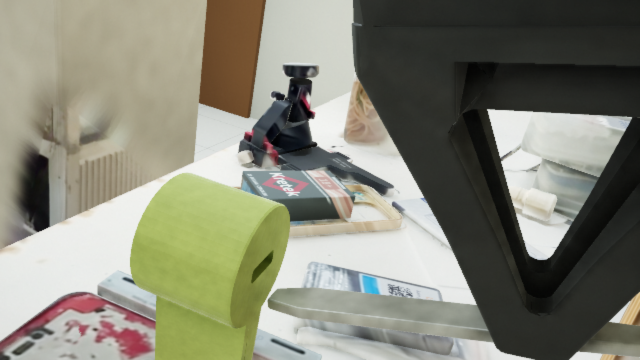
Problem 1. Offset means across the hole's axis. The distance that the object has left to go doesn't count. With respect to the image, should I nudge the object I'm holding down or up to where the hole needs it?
up
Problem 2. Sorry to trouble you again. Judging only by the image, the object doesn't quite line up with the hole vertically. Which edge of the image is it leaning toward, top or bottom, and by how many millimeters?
Bottom, 7.3 mm
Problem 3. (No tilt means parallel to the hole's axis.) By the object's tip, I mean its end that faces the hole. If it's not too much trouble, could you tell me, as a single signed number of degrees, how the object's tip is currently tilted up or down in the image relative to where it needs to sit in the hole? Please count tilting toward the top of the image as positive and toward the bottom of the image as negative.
-13°
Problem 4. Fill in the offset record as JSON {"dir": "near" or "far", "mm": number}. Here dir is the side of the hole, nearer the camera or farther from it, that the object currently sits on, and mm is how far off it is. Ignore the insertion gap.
{"dir": "far", "mm": 6.1}
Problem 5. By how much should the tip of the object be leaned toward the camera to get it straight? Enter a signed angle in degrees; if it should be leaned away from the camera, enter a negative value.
13°
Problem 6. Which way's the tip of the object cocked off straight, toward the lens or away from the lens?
Away
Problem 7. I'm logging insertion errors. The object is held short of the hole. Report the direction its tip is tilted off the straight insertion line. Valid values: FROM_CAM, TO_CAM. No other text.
FROM_CAM
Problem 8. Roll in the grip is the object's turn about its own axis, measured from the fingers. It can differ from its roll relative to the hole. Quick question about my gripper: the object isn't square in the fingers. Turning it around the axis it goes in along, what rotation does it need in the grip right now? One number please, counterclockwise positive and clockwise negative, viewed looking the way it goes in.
4°
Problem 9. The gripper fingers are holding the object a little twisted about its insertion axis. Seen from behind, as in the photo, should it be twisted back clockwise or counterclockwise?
Counterclockwise
